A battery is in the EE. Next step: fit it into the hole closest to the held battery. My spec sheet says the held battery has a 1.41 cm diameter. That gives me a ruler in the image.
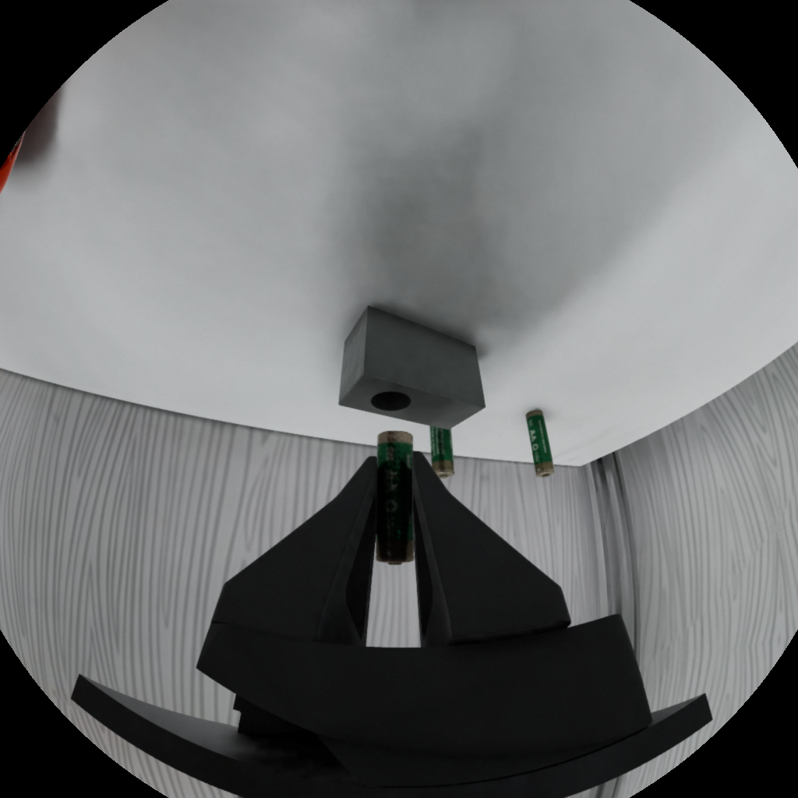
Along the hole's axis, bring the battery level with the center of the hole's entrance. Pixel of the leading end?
(394, 399)
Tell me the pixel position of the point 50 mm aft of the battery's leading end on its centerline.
(394, 563)
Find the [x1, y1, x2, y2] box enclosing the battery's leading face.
[377, 429, 412, 439]
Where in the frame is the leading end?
(395, 434)
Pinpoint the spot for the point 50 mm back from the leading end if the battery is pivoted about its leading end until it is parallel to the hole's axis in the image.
(396, 564)
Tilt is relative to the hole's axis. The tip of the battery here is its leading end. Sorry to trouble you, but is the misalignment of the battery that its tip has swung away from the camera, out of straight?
No
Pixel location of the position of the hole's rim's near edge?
(390, 391)
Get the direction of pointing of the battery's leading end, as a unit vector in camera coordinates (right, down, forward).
[0.00, -0.92, 0.39]
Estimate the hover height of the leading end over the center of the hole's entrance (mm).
15.9 mm
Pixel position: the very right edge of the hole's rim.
(411, 401)
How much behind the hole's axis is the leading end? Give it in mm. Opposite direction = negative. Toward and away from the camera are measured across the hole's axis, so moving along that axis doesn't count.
-2.1
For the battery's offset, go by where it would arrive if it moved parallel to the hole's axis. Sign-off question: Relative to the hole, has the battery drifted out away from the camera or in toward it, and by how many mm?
In toward the camera, 2.1 mm
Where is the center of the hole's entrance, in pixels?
(390, 401)
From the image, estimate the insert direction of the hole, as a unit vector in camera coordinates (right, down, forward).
[-0.01, -0.88, 0.48]
